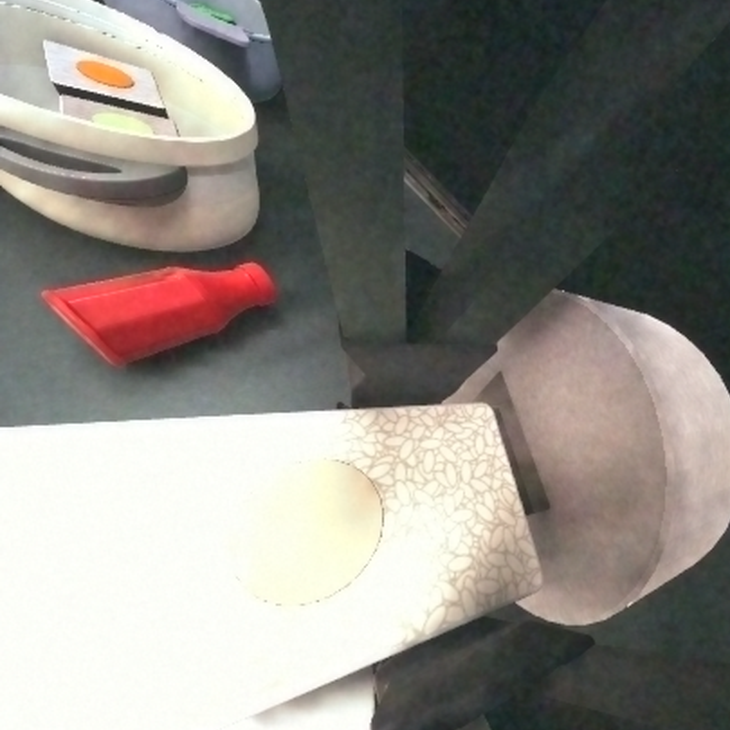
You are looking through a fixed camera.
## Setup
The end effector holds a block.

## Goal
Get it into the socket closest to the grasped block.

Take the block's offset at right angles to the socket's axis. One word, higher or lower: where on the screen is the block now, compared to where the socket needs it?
lower

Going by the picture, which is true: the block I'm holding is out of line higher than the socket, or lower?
lower

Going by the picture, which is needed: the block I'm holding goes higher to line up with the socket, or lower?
higher

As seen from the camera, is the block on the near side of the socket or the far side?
near

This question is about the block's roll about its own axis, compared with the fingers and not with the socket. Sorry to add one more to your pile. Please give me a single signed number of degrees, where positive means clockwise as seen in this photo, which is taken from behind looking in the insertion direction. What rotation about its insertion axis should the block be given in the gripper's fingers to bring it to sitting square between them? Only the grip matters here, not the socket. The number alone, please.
-2.4

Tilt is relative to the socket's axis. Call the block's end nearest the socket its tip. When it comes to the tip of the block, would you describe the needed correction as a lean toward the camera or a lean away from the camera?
Away
